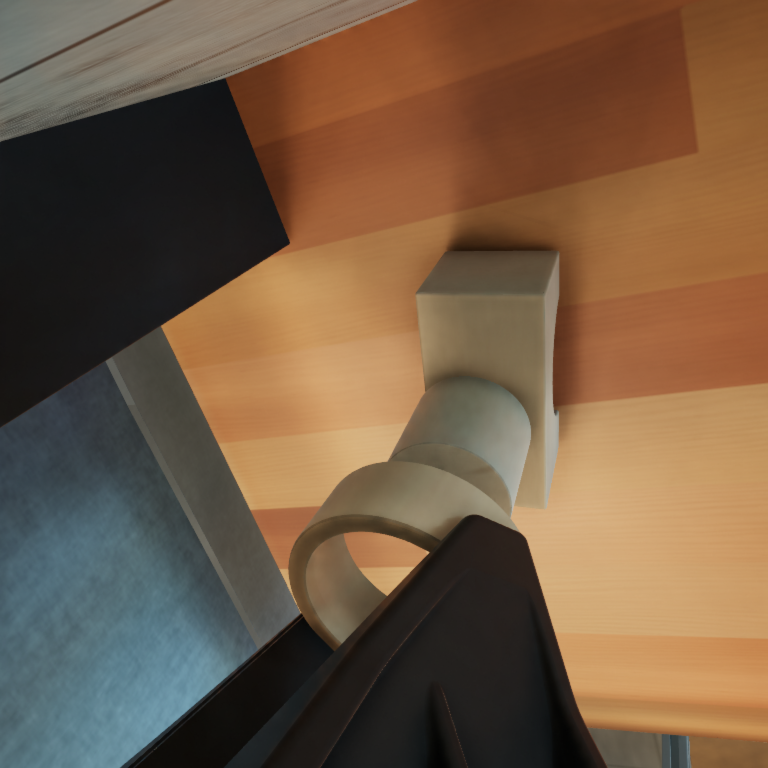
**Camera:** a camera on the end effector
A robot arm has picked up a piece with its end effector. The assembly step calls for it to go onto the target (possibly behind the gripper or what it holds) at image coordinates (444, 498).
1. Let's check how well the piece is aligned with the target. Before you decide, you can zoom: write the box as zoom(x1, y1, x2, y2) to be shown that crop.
zoom(240, 270, 650, 680)
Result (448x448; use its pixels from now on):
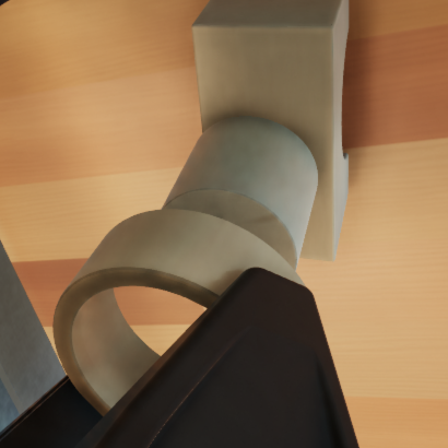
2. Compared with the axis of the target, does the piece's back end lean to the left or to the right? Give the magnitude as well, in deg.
left, 5°
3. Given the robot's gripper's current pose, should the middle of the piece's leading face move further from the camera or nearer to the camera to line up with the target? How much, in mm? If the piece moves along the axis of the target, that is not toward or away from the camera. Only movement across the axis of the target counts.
further, 5.7 mm
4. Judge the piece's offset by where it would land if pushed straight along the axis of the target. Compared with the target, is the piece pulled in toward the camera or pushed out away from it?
Pulled in
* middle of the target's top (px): (223, 249)
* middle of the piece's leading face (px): (201, 307)
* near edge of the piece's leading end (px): (234, 222)
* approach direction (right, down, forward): [0.31, -0.50, 0.81]
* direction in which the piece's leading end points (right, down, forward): [0.39, -0.48, 0.79]
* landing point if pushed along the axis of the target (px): (231, 229)
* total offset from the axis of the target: 5.7 mm
